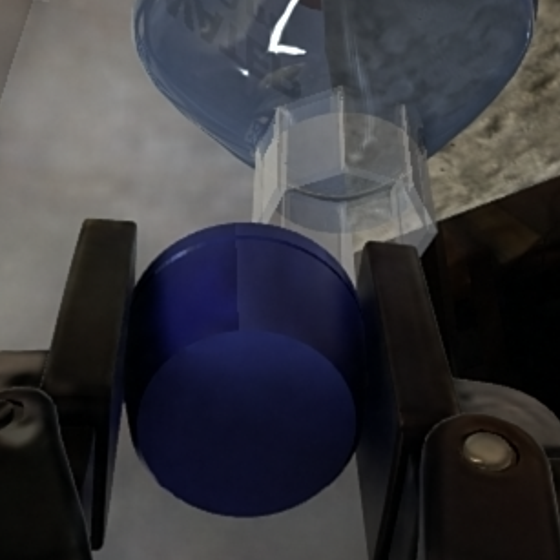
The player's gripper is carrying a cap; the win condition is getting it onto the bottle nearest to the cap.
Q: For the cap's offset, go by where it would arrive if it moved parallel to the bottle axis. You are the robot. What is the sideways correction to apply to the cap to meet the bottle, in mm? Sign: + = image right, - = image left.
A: +13.8 mm

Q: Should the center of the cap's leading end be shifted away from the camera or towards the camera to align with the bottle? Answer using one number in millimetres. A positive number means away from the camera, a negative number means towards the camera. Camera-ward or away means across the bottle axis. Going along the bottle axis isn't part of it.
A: -2.9

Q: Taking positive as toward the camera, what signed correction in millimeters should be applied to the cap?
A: +2.9 mm

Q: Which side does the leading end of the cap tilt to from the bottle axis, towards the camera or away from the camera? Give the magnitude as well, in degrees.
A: away, 20.6°

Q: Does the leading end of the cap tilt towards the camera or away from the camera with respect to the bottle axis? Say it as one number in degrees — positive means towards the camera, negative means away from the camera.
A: -20.6

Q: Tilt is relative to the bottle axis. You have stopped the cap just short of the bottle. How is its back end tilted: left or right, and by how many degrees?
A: Right, 3.5°

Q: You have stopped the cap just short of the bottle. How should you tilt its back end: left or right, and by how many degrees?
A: Left, 3.5°

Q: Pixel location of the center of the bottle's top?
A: (344, 232)

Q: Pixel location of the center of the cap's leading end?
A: (244, 326)

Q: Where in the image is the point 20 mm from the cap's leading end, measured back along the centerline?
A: (246, 418)

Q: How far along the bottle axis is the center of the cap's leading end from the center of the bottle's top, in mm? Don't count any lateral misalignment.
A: 14.5 mm

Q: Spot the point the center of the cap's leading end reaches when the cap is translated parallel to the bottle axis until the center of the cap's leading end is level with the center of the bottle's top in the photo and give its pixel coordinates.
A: (248, 245)

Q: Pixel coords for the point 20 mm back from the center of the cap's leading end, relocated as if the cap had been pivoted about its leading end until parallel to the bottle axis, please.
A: (237, 463)

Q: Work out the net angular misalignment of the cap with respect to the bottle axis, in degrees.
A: 20.9°
